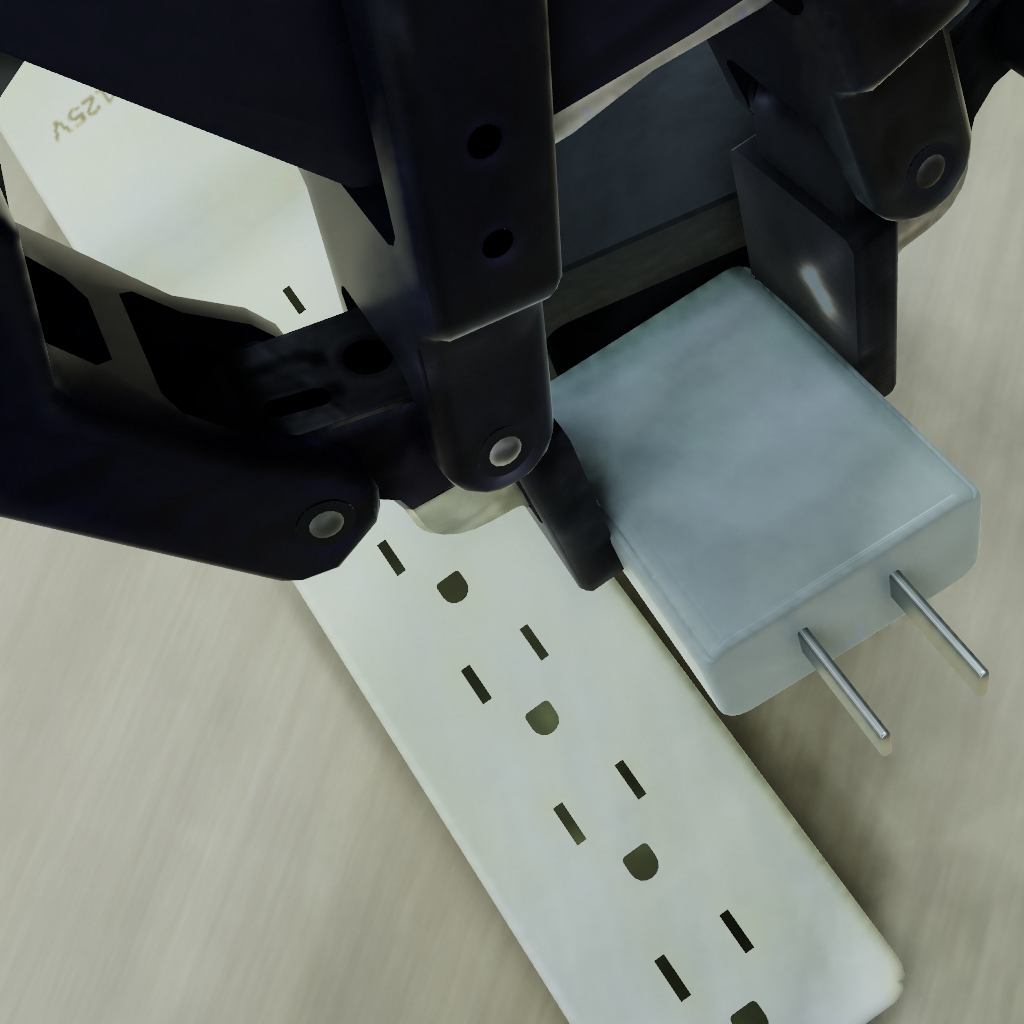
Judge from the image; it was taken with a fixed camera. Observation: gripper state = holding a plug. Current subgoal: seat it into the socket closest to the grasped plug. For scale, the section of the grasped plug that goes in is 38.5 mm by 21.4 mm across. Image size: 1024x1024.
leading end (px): (646, 371)
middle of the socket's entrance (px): (673, 313)
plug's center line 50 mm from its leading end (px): (853, 628)
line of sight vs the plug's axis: 51.6°
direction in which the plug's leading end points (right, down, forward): [-0.42, -0.69, 0.59]
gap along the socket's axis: 8.7 mm
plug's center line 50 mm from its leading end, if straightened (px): (788, 693)
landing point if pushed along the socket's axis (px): (624, 322)

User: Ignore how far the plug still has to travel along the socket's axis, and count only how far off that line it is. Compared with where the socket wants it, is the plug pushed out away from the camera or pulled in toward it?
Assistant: Pulled in

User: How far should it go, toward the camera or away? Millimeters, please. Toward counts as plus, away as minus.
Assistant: -4.7 mm

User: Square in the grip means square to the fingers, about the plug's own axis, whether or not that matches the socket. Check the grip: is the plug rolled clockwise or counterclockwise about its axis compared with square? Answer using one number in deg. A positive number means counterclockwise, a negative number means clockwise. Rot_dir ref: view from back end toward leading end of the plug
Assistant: 1.1

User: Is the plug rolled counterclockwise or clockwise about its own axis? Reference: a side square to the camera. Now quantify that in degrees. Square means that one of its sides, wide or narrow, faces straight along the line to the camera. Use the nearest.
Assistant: clockwise, 10.7°

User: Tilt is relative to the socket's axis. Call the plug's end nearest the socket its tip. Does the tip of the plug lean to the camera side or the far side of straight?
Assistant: It leans to the far side, by 16.9°.

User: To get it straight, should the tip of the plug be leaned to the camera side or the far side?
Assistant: Lean it 16.9° to the camera side.

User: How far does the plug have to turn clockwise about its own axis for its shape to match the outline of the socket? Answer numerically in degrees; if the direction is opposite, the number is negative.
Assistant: 0.9
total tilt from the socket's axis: 20.6°
